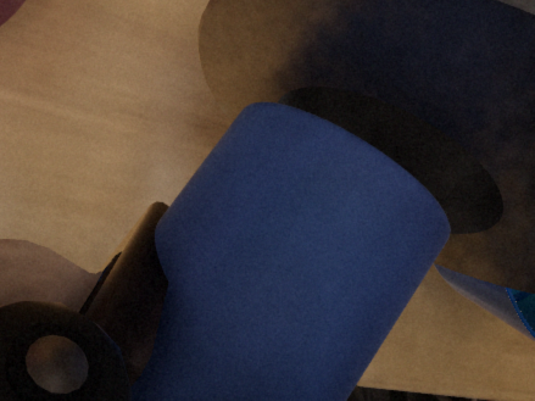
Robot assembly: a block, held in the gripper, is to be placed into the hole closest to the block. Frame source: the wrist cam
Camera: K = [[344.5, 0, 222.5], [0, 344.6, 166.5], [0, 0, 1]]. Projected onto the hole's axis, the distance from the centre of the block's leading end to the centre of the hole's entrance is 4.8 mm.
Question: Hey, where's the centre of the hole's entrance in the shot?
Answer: [368, 166]
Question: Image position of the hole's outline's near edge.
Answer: [410, 113]
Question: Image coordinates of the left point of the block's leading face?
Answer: [245, 116]
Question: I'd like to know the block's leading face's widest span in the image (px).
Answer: 243 px
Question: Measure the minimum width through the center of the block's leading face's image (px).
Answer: 70 px
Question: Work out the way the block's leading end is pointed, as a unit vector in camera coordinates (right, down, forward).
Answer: [0.59, -0.80, 0.11]
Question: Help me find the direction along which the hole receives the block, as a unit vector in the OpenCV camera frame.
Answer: [0.59, -0.78, 0.20]
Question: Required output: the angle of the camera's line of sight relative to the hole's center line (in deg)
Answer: 65.8°
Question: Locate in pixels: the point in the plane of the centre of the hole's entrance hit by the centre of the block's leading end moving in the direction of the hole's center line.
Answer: [349, 149]
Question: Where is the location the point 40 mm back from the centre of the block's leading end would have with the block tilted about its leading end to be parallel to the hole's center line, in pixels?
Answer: [192, 383]
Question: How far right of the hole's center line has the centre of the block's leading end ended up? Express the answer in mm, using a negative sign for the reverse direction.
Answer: -4
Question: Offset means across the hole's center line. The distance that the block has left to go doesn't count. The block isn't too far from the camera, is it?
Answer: No, it isn't.
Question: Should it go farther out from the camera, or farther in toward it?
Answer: Farther out from the camera, 2 mm.
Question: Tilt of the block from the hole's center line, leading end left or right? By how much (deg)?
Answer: right, 1.0°
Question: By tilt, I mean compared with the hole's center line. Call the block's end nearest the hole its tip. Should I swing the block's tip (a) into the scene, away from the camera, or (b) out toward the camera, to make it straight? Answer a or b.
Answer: a
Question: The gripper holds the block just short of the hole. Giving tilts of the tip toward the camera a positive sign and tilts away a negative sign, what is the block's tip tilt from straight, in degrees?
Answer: +4.7°
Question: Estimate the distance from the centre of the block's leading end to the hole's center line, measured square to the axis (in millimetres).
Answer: 5 mm
